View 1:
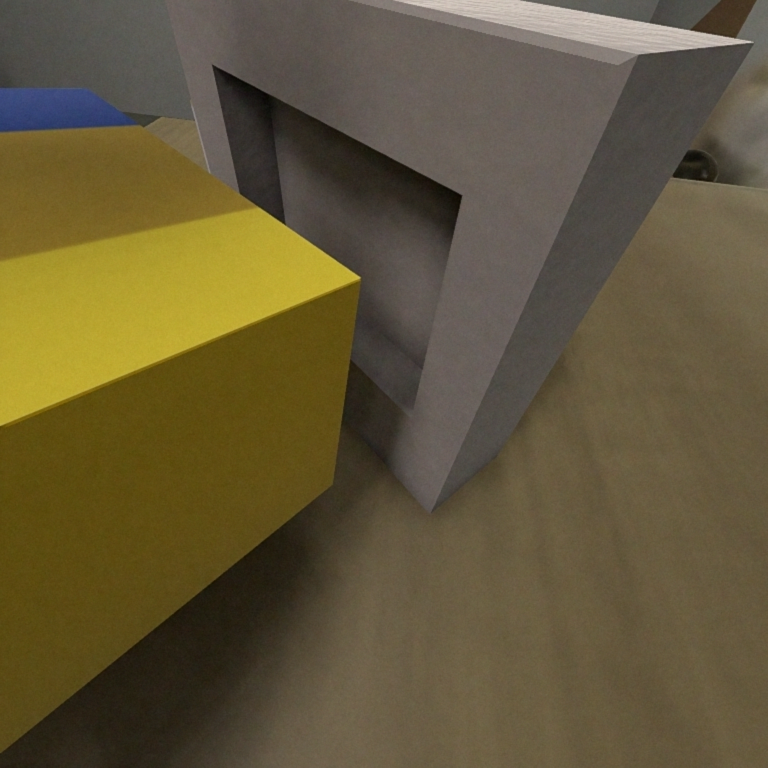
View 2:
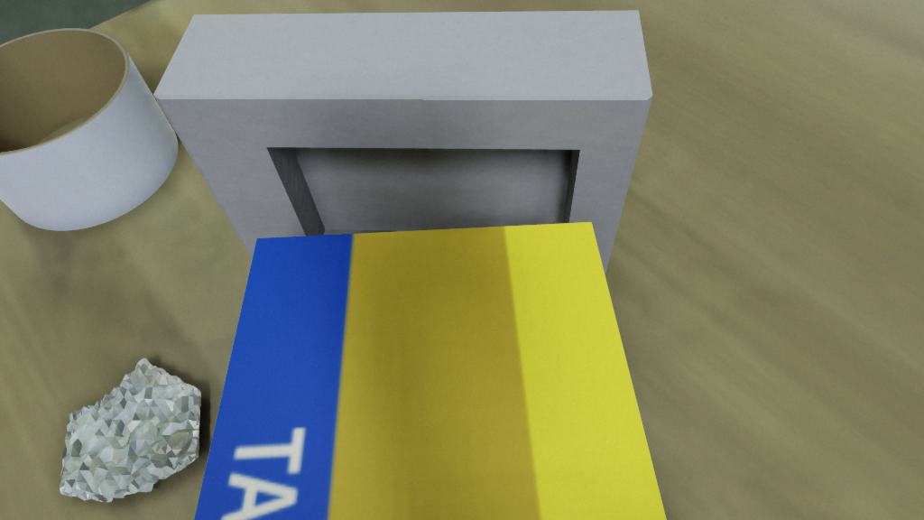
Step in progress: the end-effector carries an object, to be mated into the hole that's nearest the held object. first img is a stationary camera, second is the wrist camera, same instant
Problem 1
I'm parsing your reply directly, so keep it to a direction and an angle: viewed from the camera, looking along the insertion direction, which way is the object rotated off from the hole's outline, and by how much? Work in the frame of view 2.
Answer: clockwise 2°

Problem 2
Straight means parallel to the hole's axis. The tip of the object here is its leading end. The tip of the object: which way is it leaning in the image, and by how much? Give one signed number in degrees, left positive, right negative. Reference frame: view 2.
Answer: 6°

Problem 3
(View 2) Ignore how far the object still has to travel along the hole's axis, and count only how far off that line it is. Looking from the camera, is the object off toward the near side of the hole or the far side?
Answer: Far side

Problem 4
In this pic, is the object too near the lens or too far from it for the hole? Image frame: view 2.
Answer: Too far

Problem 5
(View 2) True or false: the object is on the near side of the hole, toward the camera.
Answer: False

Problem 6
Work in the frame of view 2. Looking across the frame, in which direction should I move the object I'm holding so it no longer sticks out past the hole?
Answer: To the left.

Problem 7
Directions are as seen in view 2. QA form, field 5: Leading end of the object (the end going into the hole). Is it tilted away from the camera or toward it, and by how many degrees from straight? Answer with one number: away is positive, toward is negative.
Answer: 6°
